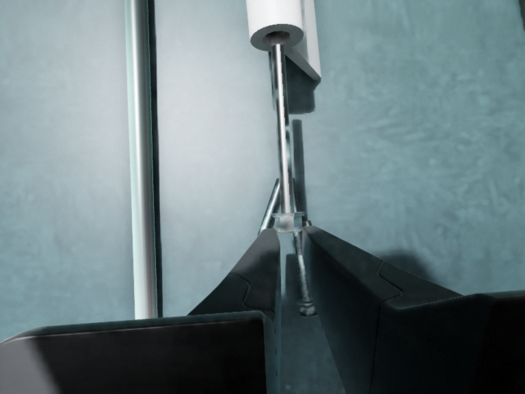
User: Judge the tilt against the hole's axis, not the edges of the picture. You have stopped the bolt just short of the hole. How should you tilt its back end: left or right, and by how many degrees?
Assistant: Right, 2°
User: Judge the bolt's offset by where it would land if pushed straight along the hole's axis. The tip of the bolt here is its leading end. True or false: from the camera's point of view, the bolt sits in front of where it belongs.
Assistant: True
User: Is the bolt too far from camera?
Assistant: No
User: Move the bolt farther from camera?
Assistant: Yes
